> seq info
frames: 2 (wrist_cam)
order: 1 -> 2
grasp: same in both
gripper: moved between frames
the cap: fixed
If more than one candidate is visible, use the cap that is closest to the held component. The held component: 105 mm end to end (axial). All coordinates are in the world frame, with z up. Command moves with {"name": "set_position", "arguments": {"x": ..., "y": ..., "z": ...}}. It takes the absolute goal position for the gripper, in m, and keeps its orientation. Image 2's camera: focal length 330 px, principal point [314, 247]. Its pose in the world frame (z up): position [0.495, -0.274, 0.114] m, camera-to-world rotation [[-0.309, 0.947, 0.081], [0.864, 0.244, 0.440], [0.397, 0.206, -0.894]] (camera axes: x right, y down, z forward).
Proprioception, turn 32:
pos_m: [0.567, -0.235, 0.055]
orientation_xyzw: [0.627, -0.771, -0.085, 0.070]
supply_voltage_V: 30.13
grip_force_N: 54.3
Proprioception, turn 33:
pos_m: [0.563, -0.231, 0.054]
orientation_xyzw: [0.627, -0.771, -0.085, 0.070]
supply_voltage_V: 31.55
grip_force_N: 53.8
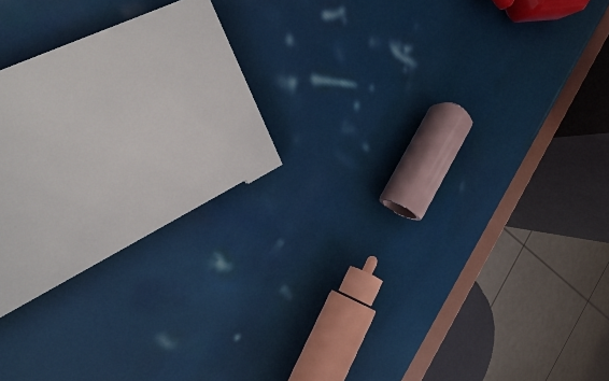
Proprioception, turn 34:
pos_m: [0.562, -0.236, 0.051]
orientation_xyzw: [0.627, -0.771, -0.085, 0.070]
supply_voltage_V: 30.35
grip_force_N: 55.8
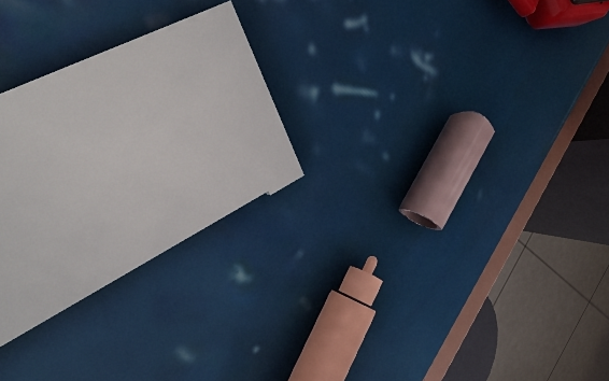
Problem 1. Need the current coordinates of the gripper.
[0.562, -0.236, 0.051]

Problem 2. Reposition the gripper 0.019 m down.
{"name": "set_position", "arguments": {"x": 0.562, "y": -0.236, "z": 0.032}}

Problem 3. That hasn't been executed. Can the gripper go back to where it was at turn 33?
{"name": "set_position", "arguments": {"x": 0.563, "y": -0.231, "z": 0.054}}
